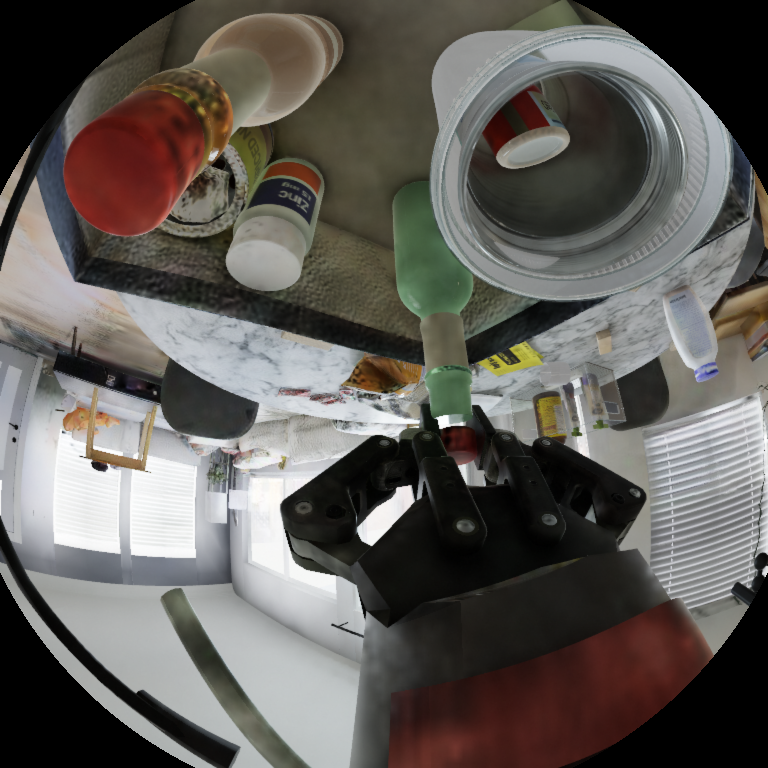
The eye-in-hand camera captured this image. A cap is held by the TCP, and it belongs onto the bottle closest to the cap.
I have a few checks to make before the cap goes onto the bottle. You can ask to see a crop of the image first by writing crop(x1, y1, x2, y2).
crop(390, 400, 490, 500)
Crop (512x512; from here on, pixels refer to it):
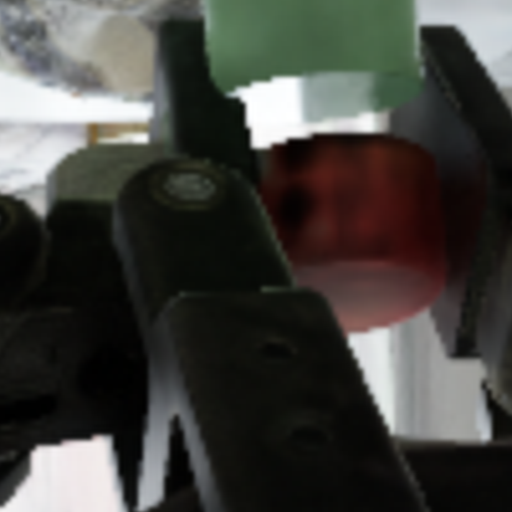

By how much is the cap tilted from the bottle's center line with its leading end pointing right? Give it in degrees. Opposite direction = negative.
-1

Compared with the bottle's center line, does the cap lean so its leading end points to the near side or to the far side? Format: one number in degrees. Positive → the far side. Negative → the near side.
+16

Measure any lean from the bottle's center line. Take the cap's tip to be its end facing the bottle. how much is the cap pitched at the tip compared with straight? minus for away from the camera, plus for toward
-16°

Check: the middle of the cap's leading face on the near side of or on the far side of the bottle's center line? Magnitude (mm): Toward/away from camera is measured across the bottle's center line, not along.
Hard to tell from this view: probably between 1.0 mm to the far side and 11.0 mm to the far side. A closer look or another angle would help.
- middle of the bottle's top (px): x=318, y=100
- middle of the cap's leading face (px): x=324, y=183
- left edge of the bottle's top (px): x=211, y=110
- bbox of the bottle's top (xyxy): [212, 72, 424, 124]
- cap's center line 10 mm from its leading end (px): x=332, y=271
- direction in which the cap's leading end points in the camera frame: [0.03, -0.80, 0.59]
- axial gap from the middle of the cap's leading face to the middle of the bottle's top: 7.4 mm
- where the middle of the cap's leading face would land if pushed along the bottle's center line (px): x=318, y=114
